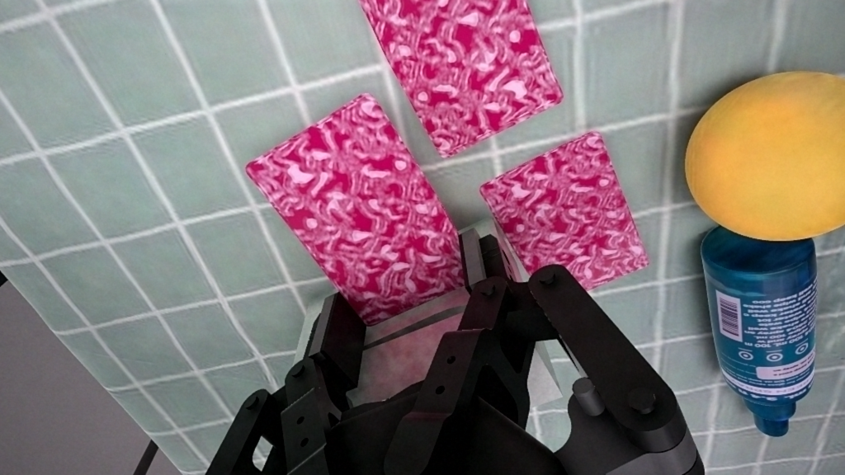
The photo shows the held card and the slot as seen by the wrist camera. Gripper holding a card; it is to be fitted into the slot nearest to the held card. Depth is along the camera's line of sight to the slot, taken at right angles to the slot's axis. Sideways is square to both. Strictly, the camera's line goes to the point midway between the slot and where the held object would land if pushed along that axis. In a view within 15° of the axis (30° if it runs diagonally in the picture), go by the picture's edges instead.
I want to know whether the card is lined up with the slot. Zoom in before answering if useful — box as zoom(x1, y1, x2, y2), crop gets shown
zoom(180, 70, 580, 470)
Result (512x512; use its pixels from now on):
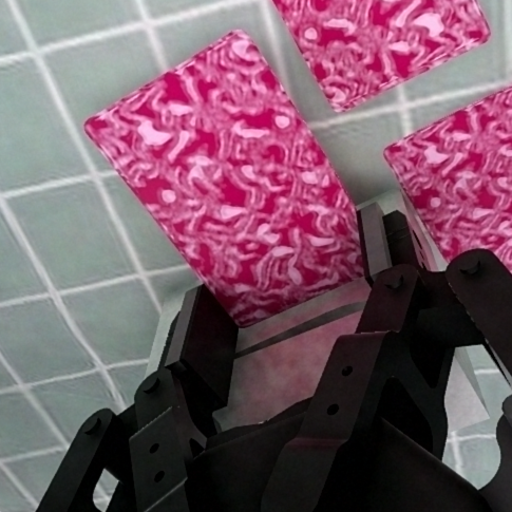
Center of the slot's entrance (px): (283, 334)
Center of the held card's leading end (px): (313, 299)
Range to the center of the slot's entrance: 19.7 cm
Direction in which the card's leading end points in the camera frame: [0.48, 0.76, 0.43]
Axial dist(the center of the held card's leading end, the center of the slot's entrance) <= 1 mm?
Yes
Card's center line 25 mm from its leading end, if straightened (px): (275, 246)
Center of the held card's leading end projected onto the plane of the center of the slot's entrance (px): (313, 299)
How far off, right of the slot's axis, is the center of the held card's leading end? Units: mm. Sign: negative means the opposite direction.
14.8
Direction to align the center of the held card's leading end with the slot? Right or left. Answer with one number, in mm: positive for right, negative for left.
-14.8
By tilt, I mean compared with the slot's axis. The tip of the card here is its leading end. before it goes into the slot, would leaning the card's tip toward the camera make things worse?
yes
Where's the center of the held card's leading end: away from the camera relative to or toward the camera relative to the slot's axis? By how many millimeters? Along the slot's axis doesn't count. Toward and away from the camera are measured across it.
5.2 mm away
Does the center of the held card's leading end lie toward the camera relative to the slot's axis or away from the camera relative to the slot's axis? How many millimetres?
5.2 mm away
